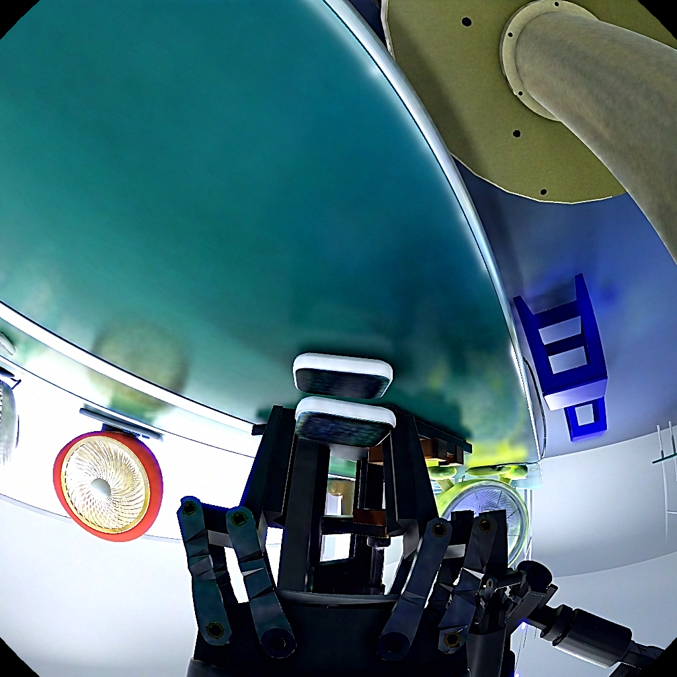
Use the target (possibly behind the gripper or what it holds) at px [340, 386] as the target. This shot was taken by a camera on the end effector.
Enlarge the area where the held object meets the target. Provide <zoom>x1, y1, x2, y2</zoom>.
<zoom>270, 300, 450, 480</zoom>
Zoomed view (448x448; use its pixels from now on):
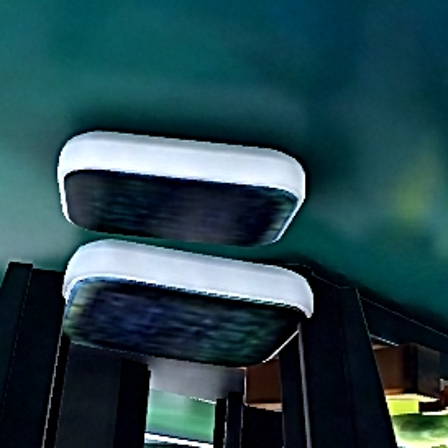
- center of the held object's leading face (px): (180, 281)
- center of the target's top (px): (176, 214)
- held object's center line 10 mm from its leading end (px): (178, 326)
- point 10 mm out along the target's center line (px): (172, 261)
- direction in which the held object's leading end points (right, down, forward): [0.06, -0.76, 0.64]
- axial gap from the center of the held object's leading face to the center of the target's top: 12 mm
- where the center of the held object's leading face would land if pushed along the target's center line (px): (185, 226)
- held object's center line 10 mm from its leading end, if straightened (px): (176, 329)
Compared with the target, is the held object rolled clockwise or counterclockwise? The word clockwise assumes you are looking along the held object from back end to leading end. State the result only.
clockwise
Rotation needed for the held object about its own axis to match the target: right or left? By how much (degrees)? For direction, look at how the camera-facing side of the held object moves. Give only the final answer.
left, 9°
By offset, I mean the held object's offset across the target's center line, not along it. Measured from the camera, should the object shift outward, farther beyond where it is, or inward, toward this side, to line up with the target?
Inward
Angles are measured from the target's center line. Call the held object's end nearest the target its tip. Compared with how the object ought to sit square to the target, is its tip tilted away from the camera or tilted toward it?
Away from the camera
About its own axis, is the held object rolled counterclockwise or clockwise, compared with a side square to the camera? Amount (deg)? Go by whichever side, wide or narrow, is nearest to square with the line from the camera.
clockwise, 13°
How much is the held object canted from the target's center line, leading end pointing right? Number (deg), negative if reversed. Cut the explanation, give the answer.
-1
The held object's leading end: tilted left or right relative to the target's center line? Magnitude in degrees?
left, 1°
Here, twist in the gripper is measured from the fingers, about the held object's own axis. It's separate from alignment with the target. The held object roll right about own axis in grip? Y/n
yes
